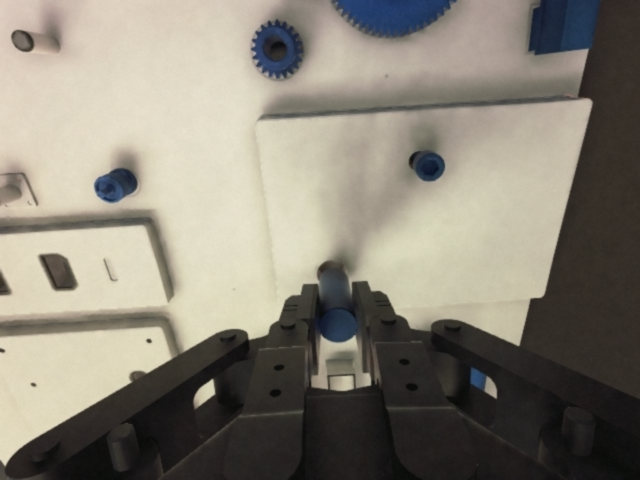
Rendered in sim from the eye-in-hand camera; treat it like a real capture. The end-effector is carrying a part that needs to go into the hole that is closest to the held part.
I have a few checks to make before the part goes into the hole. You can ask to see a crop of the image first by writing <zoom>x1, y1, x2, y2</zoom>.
<zoom>240, 240, 410, 410</zoom>
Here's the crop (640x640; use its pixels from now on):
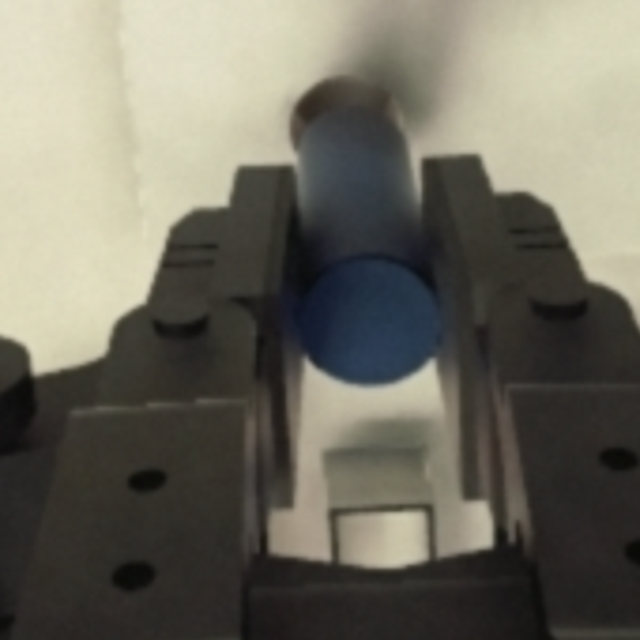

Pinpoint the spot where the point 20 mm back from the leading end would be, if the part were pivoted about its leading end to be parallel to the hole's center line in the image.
(362, 239)

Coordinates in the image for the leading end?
(353, 157)

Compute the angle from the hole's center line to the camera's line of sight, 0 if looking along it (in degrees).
30.5

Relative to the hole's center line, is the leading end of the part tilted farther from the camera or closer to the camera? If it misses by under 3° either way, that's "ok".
Farther

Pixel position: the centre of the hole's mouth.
(346, 128)

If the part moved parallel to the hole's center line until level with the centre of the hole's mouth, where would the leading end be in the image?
(351, 139)

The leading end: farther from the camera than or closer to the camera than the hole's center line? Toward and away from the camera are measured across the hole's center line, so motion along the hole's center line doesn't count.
Farther

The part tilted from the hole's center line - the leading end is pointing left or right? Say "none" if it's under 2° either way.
none

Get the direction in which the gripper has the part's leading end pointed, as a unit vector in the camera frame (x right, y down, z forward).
[0.00, -0.24, 0.97]

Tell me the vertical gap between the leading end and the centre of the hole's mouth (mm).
5
